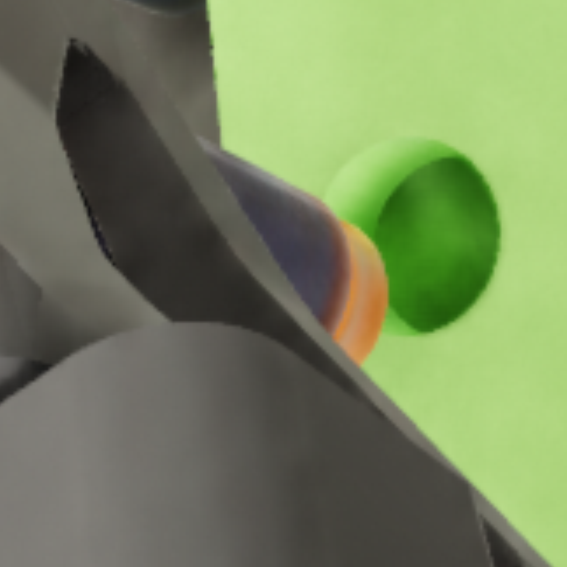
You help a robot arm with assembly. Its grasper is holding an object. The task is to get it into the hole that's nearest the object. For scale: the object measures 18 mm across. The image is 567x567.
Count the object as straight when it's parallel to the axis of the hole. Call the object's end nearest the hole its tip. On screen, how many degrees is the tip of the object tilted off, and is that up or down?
8.4°, down
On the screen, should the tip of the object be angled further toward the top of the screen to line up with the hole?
Yes
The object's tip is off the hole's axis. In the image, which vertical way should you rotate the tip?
Up
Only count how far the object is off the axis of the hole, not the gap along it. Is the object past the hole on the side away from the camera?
Yes
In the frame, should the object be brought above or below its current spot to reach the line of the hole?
Above
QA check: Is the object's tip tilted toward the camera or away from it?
The tip is tilted 12.1° toward the camera.
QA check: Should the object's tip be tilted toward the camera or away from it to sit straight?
The tip should be tilted 12.1° away from the camera.
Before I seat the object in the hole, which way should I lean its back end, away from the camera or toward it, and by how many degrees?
Toward the camera, by 12.1 degrees.
